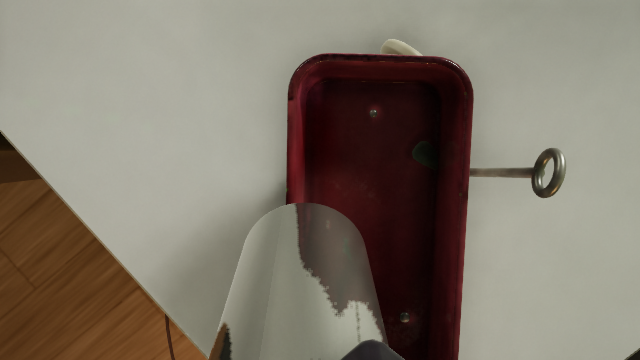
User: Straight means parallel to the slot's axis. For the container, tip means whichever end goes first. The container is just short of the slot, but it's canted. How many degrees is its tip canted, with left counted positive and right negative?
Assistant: +2.3°

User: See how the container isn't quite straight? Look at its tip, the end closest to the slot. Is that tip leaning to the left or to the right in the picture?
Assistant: Left

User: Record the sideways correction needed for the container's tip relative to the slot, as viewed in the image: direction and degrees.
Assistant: Right, 2.3°

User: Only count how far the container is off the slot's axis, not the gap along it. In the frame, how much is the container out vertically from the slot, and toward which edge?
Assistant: 1.8 mm, toward the bottom edge

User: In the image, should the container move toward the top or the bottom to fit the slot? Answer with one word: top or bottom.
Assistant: top

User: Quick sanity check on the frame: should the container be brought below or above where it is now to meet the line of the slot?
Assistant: Above

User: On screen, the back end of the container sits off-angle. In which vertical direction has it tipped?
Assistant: Down

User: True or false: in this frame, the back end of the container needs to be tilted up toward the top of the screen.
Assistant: True

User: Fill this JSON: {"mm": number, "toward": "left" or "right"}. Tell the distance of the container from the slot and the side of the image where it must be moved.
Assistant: {"mm": 18.6, "toward": "right"}

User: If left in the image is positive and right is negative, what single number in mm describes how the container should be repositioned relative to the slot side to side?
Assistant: -18.6 mm
